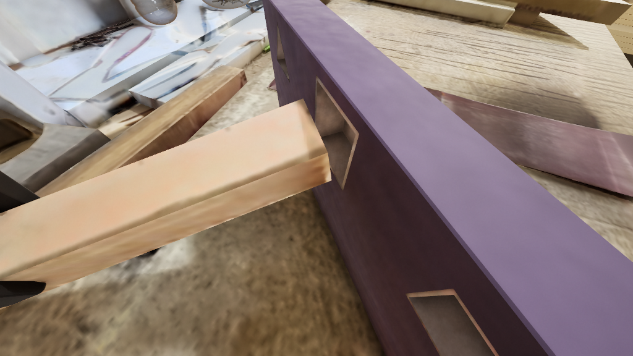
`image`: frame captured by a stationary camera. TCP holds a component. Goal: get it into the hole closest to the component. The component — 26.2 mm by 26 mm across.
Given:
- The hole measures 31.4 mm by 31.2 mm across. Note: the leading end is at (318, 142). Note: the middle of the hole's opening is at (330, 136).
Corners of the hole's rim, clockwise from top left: (317, 80), (355, 134), (341, 186), (315, 138)
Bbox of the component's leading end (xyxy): [303, 98, 331, 180]
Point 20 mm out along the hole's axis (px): (283, 149)
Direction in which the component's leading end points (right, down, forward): [0.93, -0.36, 0.02]
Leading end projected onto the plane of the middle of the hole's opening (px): (328, 140)
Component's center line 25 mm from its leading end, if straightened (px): (260, 159)

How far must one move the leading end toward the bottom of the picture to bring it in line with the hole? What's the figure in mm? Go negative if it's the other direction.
-1.1

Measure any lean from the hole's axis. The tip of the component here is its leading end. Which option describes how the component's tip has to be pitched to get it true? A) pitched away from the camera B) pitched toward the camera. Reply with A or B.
A

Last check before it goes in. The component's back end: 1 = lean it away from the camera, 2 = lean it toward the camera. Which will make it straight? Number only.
2

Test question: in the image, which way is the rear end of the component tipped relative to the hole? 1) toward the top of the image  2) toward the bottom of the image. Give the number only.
2

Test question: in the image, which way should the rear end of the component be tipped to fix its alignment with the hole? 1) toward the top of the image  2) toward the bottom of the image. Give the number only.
1

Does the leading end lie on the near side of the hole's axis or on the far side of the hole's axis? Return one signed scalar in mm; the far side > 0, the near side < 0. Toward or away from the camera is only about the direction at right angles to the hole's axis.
2.7

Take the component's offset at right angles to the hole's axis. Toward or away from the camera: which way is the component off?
Away from the camera

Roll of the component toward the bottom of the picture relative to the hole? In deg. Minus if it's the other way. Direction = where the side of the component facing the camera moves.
8

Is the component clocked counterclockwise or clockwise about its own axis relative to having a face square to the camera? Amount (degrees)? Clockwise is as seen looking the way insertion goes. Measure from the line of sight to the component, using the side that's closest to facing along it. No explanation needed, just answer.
32° counterclockwise

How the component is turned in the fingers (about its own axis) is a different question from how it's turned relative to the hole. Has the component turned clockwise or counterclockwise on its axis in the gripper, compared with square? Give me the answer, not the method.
Clockwise
